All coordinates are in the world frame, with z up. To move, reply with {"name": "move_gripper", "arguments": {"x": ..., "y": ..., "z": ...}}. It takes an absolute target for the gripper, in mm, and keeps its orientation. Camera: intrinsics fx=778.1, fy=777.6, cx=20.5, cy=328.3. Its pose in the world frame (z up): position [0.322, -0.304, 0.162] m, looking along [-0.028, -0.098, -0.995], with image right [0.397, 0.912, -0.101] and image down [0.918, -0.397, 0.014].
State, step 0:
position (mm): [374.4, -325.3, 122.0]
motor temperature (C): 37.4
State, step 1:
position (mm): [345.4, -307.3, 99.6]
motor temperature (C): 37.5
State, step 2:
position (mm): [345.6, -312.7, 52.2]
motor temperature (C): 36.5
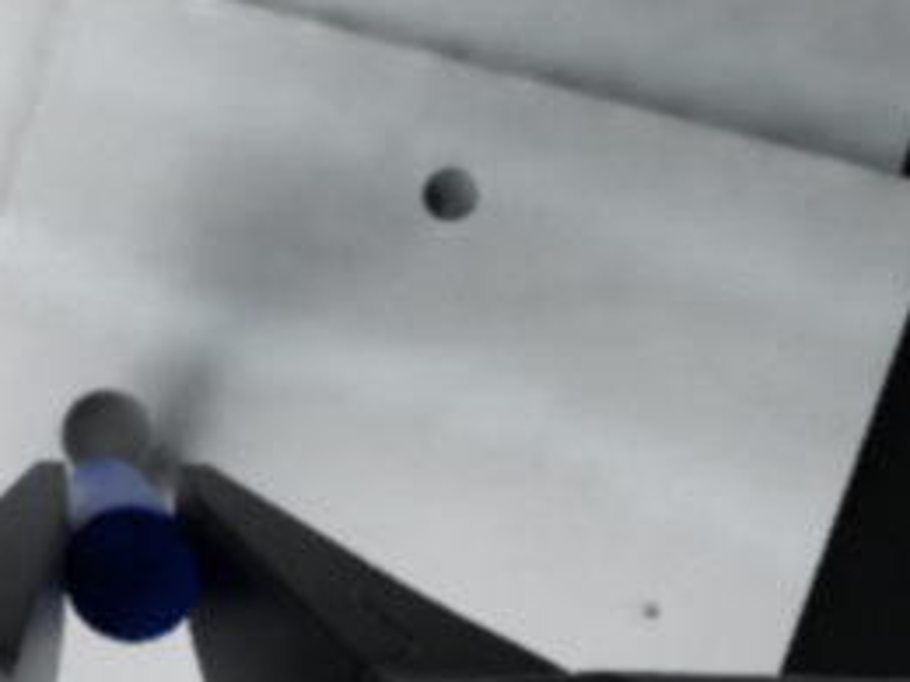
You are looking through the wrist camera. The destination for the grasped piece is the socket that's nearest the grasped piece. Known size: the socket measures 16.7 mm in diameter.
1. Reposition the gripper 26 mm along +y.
{"name": "move_gripper", "arguments": {"x": 345.6, "y": -286.7, "z": 52.2}}
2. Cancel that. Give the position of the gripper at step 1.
[345.4, -307.3, 99.6]
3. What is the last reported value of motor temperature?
36.5 C
